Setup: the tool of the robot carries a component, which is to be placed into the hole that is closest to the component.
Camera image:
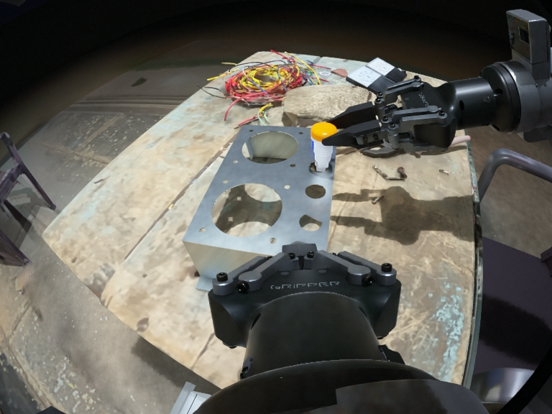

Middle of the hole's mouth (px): (319, 166)
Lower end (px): (322, 164)
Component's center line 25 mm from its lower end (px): (323, 146)
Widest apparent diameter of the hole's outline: 19 px
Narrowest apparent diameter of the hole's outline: 12 px
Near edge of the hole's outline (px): (318, 172)
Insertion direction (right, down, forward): [0.08, 0.67, 0.74]
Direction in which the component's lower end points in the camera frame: [0.08, 0.65, 0.75]
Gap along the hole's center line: 2.9 mm
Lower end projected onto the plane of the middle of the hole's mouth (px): (322, 166)
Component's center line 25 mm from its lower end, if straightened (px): (323, 146)
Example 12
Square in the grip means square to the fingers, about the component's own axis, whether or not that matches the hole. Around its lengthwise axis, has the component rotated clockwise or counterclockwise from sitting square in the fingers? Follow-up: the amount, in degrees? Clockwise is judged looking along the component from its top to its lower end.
Hard to tell from this view: probably between 5 degrees clockwise and 24 degrees counterclockwise. I'd look again from closer, or from another side.
